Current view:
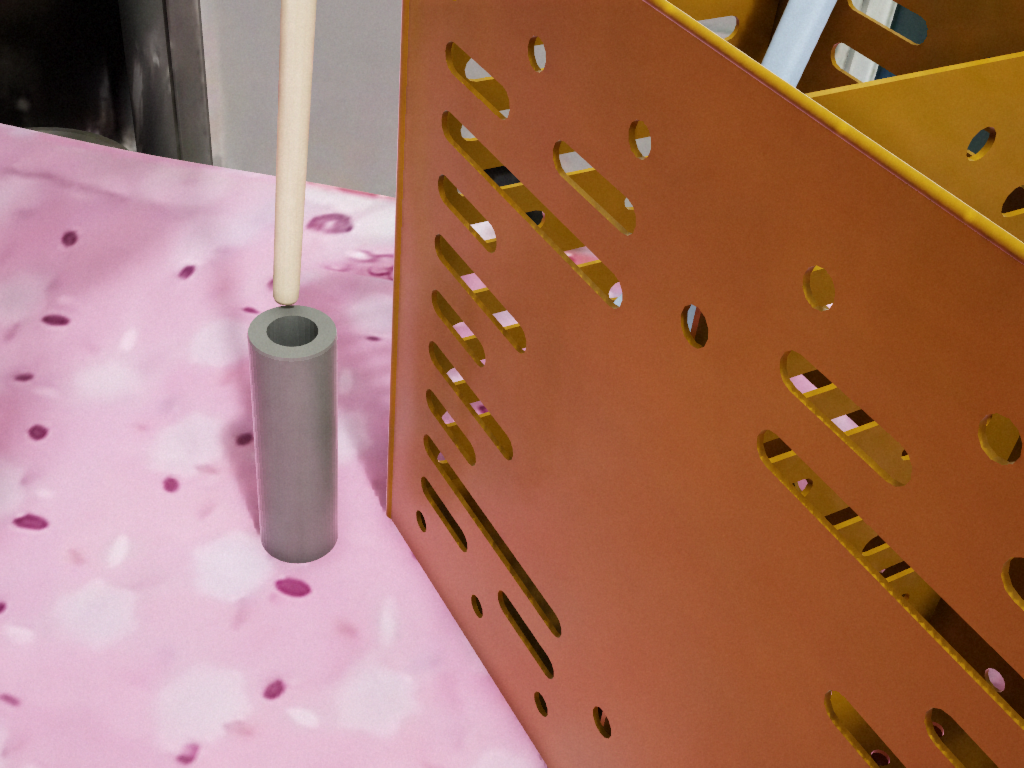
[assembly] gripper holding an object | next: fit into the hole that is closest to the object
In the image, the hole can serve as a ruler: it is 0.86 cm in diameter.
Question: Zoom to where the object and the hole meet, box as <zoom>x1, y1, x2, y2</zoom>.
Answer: <zoom>170, 170, 420, 420</zoom>
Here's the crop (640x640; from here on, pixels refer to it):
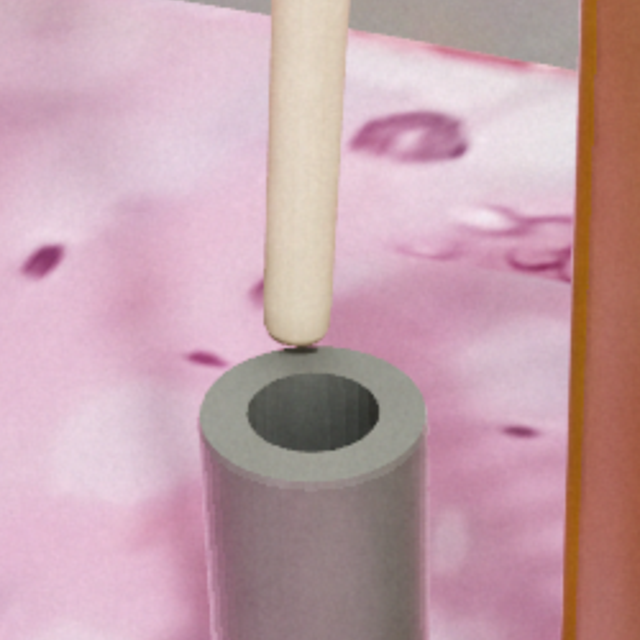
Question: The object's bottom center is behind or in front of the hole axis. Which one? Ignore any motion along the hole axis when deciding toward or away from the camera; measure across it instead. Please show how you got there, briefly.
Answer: Bottom at (296, 336), hole at (313, 412)
Gap along the axis ≈ 0.5 mm
Pushed straight in, it lands at (296, 342)
Its miss has a component of 70.3 px away from the viewer
Scale that way ≈ 8.91 px/mm
Offset = 70.3 / 8.91 = 7.9 mm
Answer: behind
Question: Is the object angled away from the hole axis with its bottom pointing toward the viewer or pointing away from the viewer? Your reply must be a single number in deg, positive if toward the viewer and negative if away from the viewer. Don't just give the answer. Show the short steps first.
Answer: If it were straight, the object would be seen about 54° from end-on
It's seen about 60° from end-on
Its top leans 60 - 54 = 6° away from the viewer, so its bottom points toward the viewer
Answer: 6
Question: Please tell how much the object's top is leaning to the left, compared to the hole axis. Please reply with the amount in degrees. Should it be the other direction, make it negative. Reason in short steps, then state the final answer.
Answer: Bottom at (296, 336)
10 mm back along its center line: (301, 206)
If it were straight, that would be at (291, 214)
The difference has a component of 10.7 px to the right
At about 15.34 px/mm, that's 10.7 / 15.34 = 0.7 mm
Its top leans asin(0.7 / 10) = 4° that way, so its bottom points to the left
Answer: -4
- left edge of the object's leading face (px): (262, 335)
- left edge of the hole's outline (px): (246, 413)
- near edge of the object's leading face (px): (296, 353)
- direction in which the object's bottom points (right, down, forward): [-0.14, 0.83, 0.54]
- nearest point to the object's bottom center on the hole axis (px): (313, 406)
